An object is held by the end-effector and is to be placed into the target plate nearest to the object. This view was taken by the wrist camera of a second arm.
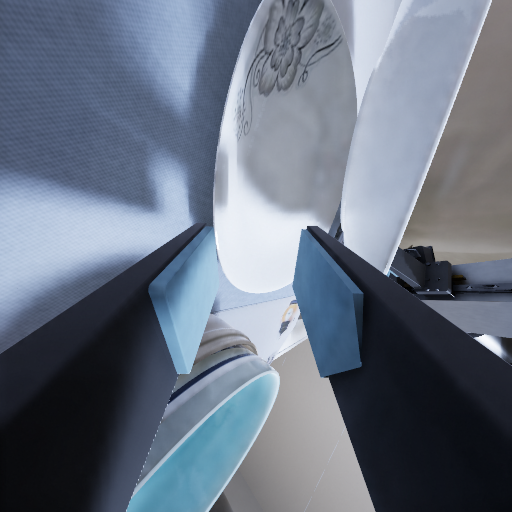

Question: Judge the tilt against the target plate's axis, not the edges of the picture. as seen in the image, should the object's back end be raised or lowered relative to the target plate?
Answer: it should be lowered.

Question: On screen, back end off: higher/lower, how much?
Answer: Higher, 4°

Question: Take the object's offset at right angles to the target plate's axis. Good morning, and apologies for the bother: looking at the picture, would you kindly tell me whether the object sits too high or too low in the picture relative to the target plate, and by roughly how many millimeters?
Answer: Too high, by 26.8 mm

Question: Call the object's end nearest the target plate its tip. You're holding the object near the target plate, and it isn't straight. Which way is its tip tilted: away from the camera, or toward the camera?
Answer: toward

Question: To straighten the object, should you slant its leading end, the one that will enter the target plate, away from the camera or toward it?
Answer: away

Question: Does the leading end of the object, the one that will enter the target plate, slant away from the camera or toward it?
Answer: toward

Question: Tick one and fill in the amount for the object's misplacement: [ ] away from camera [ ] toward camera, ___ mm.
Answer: Away from camera, 13.0 mm

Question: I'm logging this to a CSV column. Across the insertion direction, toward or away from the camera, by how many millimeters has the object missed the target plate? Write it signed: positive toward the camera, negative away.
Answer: -13.0
